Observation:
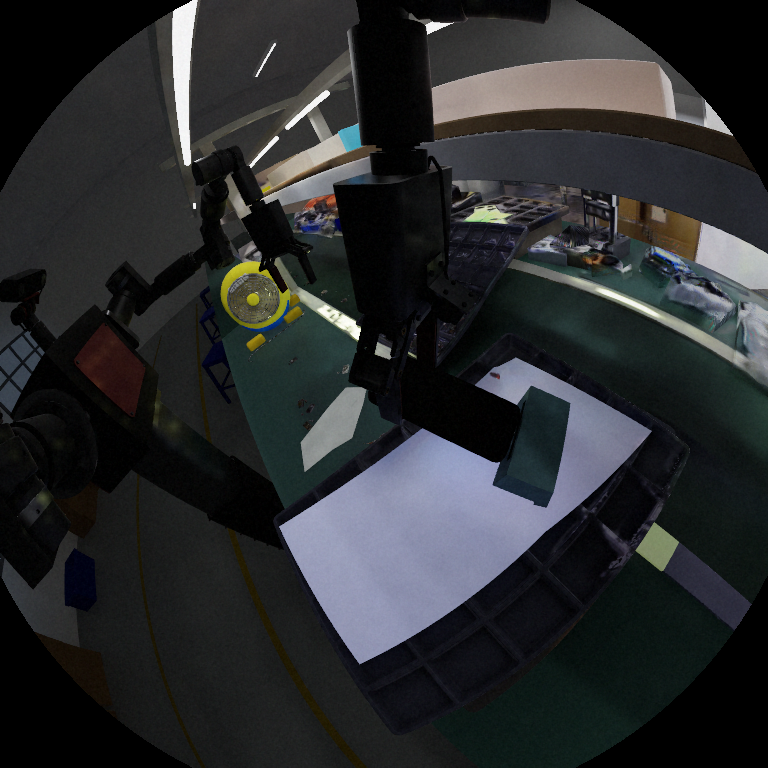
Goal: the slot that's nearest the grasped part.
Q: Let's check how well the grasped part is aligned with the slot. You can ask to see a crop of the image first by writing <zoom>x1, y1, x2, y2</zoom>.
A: <zoom>340, 310, 550, 520</zoom>
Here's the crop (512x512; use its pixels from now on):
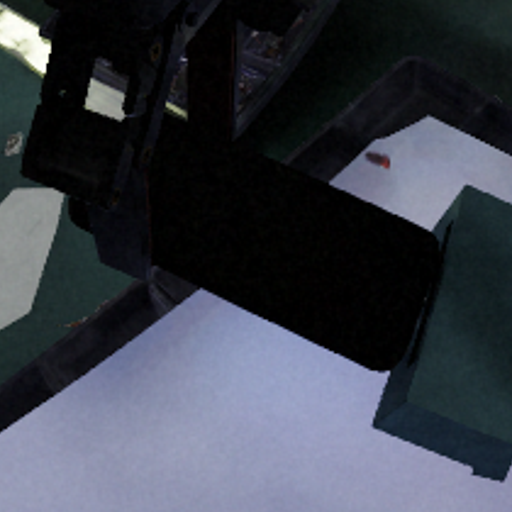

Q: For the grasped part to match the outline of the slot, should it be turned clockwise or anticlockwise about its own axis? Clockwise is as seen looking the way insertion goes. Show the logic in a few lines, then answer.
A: Across its leading end, its midline runs from (400, 366) to (440, 249)
Matched to the slot, that would run from (397, 370) to (443, 244)
So it's rolled about 7° anticlockwise
=> clockwise

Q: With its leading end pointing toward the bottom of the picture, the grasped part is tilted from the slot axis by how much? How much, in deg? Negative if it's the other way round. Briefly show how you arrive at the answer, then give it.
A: Leading end at (422, 304)
50 mm back along its center line: (317, 255)
If it were straight, that would be at (316, 259)
The difference has a component of 4.2 px toward the top of the picture
At about 2.38 px/mm, that's 4.2 / 2.38 = 1.8 mm
Its rear end leans asin(1.8 / 50) = 2° that way, so its leading end points toward the bottom of the picture
=> 2

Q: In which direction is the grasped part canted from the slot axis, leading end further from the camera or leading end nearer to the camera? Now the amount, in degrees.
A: 4° nearer

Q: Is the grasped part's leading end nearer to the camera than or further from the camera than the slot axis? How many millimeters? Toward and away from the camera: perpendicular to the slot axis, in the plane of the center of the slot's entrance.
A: Hard to tell from this view: probably between 25.0 mm nearer and 4.0 mm nearer. A closer look or another angle would help.
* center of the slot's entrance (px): (432, 290)
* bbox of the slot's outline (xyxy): [406, 217, 454, 369]
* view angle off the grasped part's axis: 82°
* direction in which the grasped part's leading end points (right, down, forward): [0.86, 0.40, -0.32]
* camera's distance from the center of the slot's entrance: 32.5 cm
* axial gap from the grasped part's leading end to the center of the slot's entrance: 4.2 mm
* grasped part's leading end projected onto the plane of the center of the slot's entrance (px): (431, 308)
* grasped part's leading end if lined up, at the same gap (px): (424, 287)
